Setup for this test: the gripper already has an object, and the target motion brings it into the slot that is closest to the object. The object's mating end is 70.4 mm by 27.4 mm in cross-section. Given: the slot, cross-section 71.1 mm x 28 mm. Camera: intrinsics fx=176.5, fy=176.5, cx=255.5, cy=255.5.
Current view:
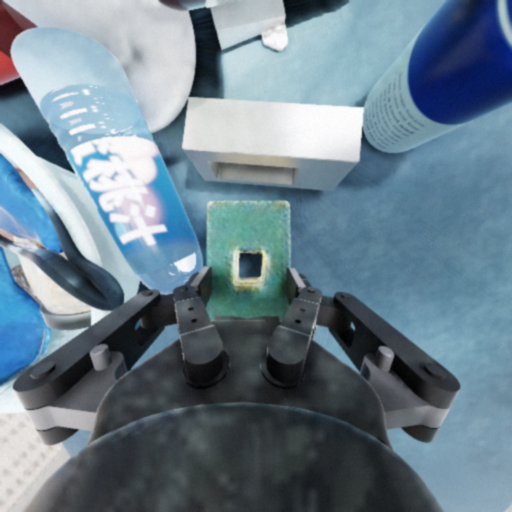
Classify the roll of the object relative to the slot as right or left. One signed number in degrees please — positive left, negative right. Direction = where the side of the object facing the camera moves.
-3

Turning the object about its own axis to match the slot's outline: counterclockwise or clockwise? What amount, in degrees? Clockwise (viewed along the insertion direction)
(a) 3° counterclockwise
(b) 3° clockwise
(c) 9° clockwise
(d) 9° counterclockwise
a

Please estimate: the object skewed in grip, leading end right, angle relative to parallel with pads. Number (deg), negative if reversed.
-1

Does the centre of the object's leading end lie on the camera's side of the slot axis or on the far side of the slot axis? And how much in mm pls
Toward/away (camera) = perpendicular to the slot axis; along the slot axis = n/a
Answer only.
Far side, 10.3 mm

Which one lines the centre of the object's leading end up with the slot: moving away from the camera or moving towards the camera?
Towards

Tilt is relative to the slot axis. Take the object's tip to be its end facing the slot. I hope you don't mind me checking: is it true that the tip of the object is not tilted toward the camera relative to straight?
No

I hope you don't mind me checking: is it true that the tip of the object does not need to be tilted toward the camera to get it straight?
Yes

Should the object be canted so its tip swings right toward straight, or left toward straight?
Right

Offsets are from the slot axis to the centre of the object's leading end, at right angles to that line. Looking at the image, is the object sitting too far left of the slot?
Yes

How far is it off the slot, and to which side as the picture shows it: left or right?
1.3 mm to the left
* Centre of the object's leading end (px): (249, 203)
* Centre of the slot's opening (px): (254, 174)
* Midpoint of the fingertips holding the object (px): (249, 278)
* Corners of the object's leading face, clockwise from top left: (208, 199), (289, 199), (283, 207), (215, 207)
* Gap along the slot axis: 22.5 mm
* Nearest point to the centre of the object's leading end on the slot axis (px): (251, 200)
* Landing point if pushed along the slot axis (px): (251, 179)
